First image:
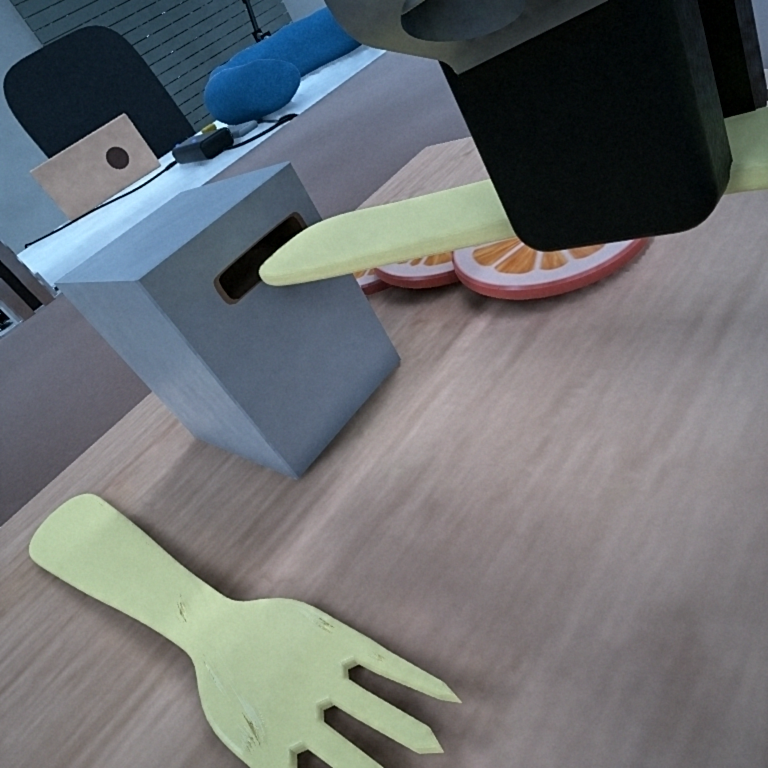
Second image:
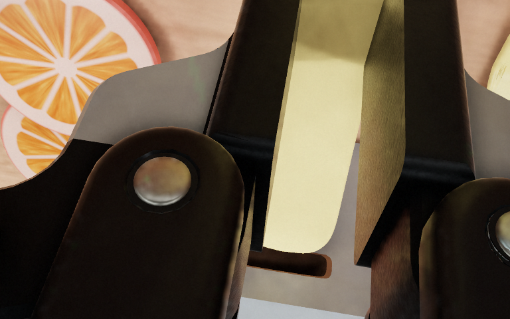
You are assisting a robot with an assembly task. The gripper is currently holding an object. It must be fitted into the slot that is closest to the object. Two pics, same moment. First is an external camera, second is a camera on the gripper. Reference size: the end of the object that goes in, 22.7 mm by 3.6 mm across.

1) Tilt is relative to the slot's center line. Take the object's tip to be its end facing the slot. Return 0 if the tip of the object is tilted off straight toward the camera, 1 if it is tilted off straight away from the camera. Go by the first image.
1
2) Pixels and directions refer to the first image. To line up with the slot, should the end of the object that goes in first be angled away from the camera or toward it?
toward
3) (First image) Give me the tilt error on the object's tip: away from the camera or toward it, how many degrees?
Away from the camera, 2°
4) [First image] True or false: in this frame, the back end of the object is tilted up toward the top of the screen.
True
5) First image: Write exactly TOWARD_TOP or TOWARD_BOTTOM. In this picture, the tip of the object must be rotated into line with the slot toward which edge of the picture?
TOWARD_TOP
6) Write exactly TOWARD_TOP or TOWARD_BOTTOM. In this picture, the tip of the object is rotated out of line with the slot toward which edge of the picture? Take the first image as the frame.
TOWARD_BOTTOM
